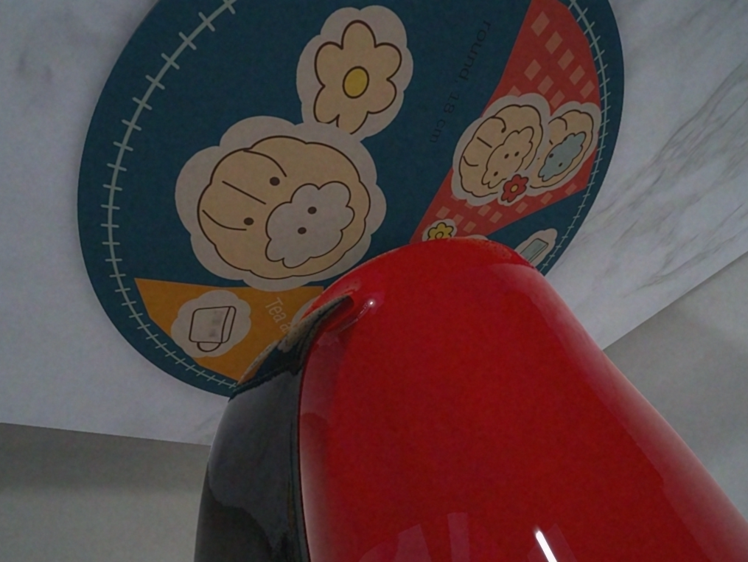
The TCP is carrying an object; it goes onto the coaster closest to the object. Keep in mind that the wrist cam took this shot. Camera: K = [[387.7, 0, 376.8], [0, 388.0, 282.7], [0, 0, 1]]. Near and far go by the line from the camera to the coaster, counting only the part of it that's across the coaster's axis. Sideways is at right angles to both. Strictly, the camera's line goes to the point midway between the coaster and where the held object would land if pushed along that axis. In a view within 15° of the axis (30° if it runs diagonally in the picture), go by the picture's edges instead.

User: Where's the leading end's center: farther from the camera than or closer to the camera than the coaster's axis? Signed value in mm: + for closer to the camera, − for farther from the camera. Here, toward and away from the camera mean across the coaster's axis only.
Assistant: -7.0

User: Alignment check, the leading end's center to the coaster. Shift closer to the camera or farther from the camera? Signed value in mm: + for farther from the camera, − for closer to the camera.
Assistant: -7.0
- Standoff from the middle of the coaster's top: 25.6 mm

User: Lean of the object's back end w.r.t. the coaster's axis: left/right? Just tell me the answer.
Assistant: Left

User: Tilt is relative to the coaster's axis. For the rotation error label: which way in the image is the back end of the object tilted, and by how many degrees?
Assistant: Left, 5°
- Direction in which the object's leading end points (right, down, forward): [-0.30, -0.72, 0.63]
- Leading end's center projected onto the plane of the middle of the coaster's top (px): (381, 276)
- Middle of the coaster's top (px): (397, 251)
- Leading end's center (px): (410, 327)
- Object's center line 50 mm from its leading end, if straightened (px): (497, 475)
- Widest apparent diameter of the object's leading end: 246 px
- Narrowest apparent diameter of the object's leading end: 132 px
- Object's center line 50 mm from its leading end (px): (481, 484)
